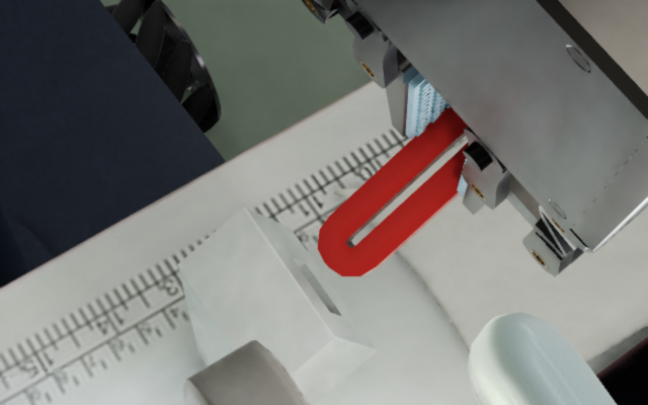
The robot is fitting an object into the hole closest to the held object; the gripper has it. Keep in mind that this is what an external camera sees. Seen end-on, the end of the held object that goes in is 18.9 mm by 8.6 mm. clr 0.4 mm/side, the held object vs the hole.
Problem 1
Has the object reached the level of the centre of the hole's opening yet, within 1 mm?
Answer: no
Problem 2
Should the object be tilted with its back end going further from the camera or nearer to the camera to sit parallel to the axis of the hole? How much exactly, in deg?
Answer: 0°
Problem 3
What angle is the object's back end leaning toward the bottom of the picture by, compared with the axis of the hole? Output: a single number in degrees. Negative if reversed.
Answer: -2
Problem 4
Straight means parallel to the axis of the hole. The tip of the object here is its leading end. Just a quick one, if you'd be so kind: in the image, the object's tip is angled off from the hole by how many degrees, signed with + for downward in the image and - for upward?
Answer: +2°
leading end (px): [329, 264]
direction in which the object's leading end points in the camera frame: [-0.72, 0.67, 0.18]
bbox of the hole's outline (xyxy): [291, 257, 343, 316]
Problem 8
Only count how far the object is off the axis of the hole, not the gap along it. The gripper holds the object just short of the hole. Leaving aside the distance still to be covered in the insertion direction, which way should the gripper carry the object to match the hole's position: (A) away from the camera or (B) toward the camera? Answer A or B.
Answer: A
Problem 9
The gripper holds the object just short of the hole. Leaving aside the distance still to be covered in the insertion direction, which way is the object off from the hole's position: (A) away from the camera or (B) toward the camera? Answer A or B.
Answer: B
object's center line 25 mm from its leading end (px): [396, 203]
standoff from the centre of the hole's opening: 7.7 mm
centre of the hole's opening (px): [317, 287]
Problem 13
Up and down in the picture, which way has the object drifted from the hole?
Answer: Up
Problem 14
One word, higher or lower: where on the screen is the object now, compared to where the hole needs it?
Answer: higher
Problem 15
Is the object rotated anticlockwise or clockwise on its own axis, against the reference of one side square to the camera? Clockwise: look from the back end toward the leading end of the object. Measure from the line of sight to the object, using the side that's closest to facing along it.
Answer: clockwise
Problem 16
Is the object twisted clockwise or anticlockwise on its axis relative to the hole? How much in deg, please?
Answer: anticlockwise, 17°
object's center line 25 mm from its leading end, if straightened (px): [398, 205]
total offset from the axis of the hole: 4.2 mm
